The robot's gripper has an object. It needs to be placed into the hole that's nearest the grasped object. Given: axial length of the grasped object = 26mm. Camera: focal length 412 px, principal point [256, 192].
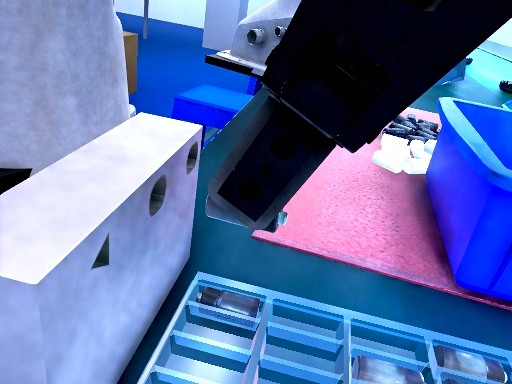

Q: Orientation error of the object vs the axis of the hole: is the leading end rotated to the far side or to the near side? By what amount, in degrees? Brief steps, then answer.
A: If it were straight, the object would be seen about 79° from end-on
It's seen about 74° from end-on
Its rear end leans 79 - 74 = 5° to the near side, so its leading end points to the far side
Final answer: Far side, 5°
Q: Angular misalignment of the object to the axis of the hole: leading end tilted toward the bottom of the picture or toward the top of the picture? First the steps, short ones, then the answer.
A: Leading end at [211, 199]
20 mm back along its center line: [267, 214]
If it were straight, that would be at [268, 212]
The difference has a component of 2.1 px toward the bottom of the picture
At about 3.02 px/mm, that's 2.1 / 3.02 = 0.7 mm
Its rear end leans asin(0.7 / 20) = 2° that way, so its leading end points toward the top of the picture
Final answer: Up
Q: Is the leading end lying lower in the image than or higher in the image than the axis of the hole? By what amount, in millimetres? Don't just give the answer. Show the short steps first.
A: Leading end at [211, 199], hole at [158, 195]
Gap along the axis ≈ 17.7 mm
Pushed straight in, it lands at [161, 187]
Its miss has a component of 8.2 px toward the top of the picture
Scale that way ≈ 2.94 px/mm
Offset = 8.2 / 2.94 = 2.8 mm
Final answer: Higher, 2.8 mm
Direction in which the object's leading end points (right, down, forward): [-0.95, -0.25, 0.19]
